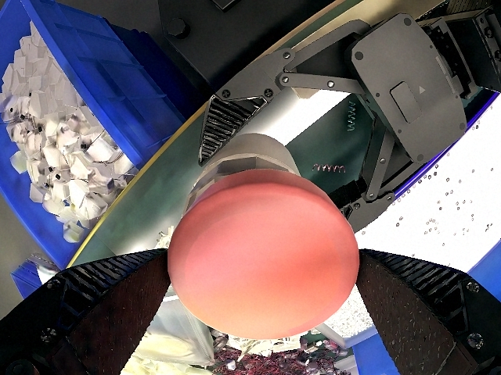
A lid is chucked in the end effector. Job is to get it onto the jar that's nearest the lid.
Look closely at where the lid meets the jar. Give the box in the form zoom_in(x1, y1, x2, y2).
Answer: zoom_in(90, 75, 390, 375)
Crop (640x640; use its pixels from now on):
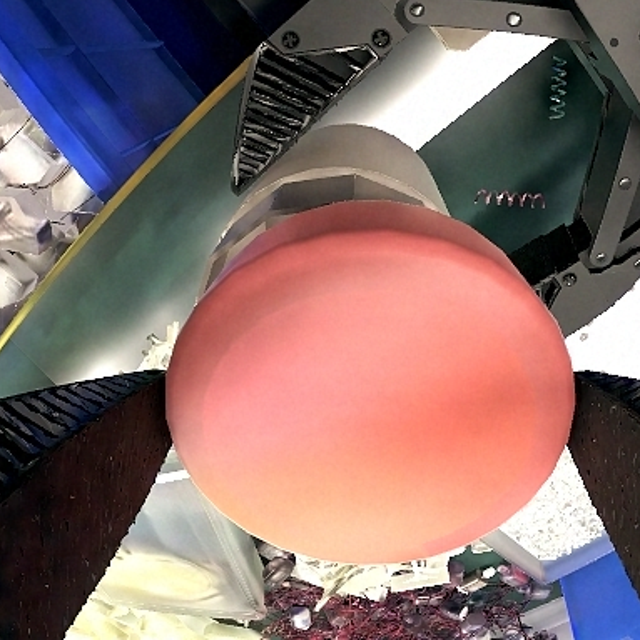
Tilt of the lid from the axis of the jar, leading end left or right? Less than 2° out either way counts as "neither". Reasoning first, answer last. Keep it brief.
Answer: Leading end at (370, 370)
20 mm back along its center line: (370, 422)
If it were straight, that would be at (369, 429)
The difference has a component of 0.1 px right
At about 5.15 px/mm, that's 0.1 / 5.15 = 0.0 mm
Its tail end leans asin(0.0 / 20) = 0° that way
So: neither
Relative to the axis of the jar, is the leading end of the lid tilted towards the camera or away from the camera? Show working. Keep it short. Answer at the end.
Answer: If it were straight, the lid would be seen about 36° from end-on
It's seen about 31° from end-on
Its tail end leans 36 - 31 = 5° towards the camera, so its leading end points away from the camera
So: away
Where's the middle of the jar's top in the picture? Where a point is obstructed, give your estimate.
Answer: (334, 342)
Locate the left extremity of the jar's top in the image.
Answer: (192, 329)
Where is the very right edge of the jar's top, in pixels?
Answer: (479, 349)
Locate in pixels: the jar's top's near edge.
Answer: (341, 200)
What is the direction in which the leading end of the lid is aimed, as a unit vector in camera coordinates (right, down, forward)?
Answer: [0.05, -0.28, 0.96]
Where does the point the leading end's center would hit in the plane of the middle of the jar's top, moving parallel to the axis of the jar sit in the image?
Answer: (370, 344)
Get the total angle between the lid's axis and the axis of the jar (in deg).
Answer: 5
